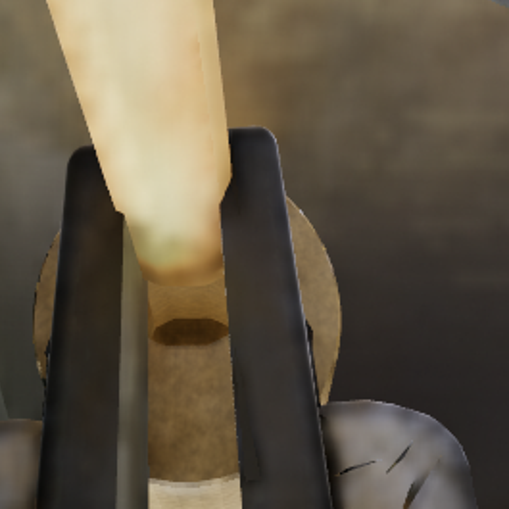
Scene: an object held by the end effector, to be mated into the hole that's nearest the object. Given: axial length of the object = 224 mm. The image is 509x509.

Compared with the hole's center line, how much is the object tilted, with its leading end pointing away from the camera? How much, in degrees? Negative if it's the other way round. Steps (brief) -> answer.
If it were straight, the object would be seen about 23° from end-on
It's seen about 24° from end-on
Its tail end leans 24 - 23 = 1° away from the camera, so its leading end points towards the camera
Answer: -1
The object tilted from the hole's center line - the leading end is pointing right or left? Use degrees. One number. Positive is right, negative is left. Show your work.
Leading end at [183, 242]
30 mm back along its center line: [160, 100]
If it were straight, that would be at [164, 105]
The difference has a component of 3.1 px left
At about 10.88 px/mm, that's 3.1 / 10.88 = 0.3 mm
Its tail end leans asin(0.3 / 30) = 1° that way, so its leading end points right
Answer: 1
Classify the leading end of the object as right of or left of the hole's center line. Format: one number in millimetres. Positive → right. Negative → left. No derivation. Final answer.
1.0
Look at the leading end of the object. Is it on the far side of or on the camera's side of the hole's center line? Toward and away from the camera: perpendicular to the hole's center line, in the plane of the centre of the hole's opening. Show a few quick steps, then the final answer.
Leading end at [183, 242], hole at [184, 298]
Gap along the axis ≈ 27.1 mm
Pushed straight in, it lands at [195, 322]
Its miss has a component of 25.5 px towards the camera
Scale that way ≈ 7.48 px/mm
Offset = 25.5 / 7.48 = 3.4 mm
Answer: camera's side
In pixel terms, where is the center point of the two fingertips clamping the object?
[178, 188]
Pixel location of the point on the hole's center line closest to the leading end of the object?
[171, 215]
